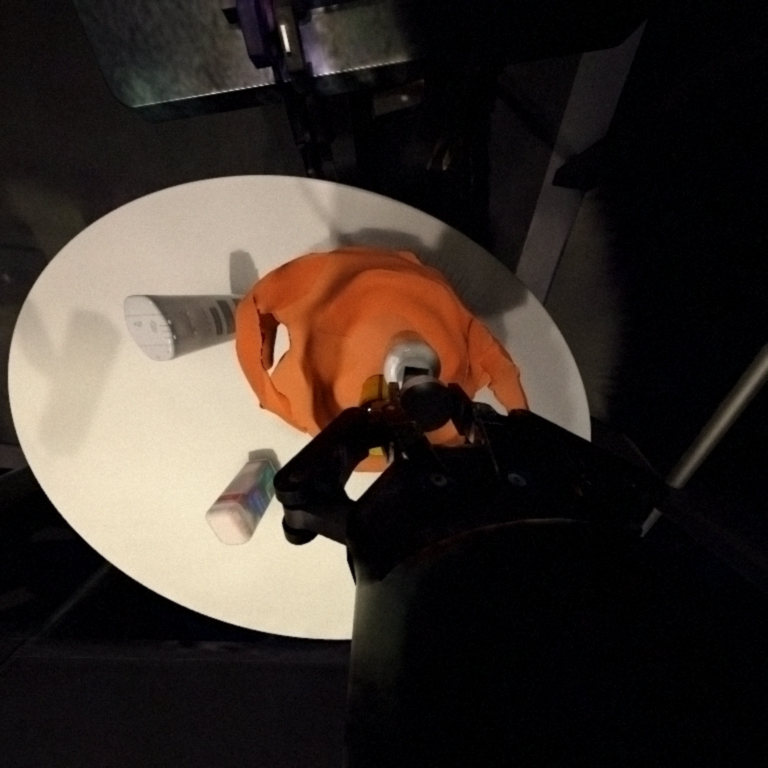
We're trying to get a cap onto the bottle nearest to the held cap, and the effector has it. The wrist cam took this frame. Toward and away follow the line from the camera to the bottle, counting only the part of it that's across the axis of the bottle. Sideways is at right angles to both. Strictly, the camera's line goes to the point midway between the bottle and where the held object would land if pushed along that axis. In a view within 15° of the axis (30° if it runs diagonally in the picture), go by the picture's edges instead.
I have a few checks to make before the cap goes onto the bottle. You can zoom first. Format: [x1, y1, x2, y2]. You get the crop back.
[370, 310, 470, 410]
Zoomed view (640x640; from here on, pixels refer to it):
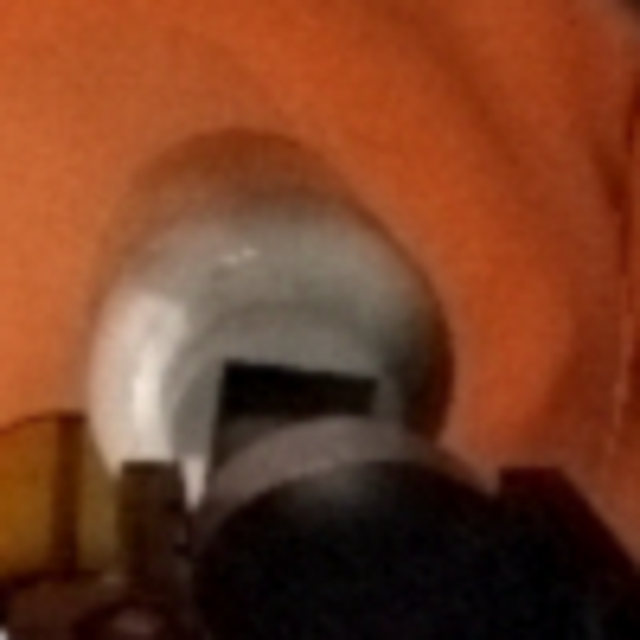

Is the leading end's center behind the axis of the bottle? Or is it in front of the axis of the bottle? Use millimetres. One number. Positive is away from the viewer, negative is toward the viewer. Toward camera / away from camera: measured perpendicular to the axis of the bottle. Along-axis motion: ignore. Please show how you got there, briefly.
Leading end at (334, 563), bottle at (288, 441)
Gap along the axis ≈ 30.5 mm
Pushed straight on, it lands at (300, 467)
Its miss has a component of 28.8 px away from the viewer
Scale that way ≈ 6.75 px/mm
Offset = 28.8 / 6.75 = 4.3 mm
Answer: 4.3

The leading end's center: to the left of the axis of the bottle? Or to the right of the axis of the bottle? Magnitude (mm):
0.5 mm right

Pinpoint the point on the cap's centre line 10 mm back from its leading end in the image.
(348, 602)

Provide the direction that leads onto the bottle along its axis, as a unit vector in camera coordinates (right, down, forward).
[0.01, -0.38, 0.93]

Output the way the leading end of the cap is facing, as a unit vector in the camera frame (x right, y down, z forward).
[-0.01, -0.38, 0.93]

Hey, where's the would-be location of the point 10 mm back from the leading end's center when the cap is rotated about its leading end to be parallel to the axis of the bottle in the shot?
(347, 602)
